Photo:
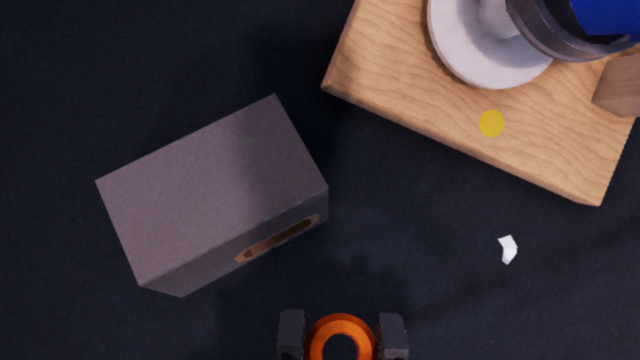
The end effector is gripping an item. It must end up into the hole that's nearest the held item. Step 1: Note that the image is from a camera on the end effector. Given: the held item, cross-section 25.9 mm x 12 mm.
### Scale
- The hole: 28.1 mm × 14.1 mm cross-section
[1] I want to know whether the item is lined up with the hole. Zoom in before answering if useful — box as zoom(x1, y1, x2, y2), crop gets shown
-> zoom(180, 140, 400, 360)
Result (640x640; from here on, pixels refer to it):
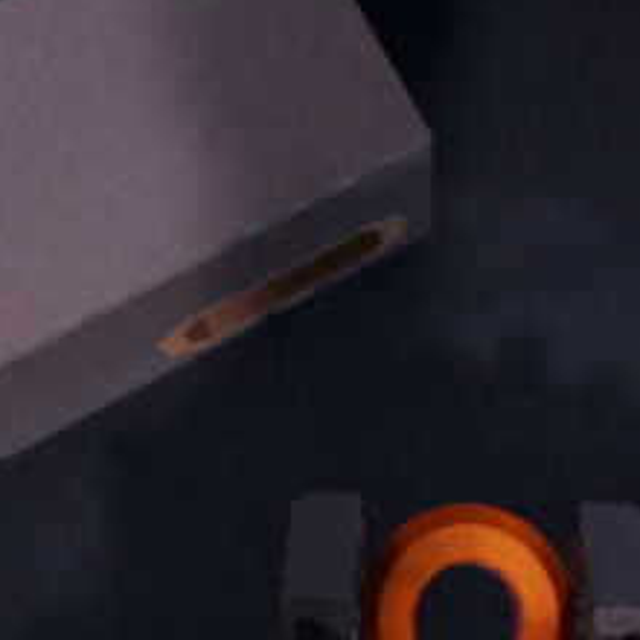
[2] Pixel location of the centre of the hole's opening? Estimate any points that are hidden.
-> (285, 286)
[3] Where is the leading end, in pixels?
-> (414, 518)
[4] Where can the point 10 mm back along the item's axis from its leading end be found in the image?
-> (453, 594)
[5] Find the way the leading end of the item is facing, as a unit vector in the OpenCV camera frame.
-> [-0.47, -0.84, 0.27]
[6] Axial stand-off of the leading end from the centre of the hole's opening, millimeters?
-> 32.7 mm
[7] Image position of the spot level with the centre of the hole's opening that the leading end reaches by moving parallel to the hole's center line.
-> (293, 287)
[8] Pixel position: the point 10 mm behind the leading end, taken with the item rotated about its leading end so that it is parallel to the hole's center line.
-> (454, 593)
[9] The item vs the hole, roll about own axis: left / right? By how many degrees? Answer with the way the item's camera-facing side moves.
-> right, 2°
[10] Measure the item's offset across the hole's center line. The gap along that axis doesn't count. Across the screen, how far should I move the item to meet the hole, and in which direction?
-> 0.9 mm to the left
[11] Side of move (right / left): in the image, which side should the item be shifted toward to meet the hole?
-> Left
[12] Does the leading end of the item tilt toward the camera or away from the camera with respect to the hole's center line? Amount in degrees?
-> 0°
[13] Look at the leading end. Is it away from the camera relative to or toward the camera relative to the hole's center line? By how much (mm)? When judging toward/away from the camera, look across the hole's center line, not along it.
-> away, 2.5 mm
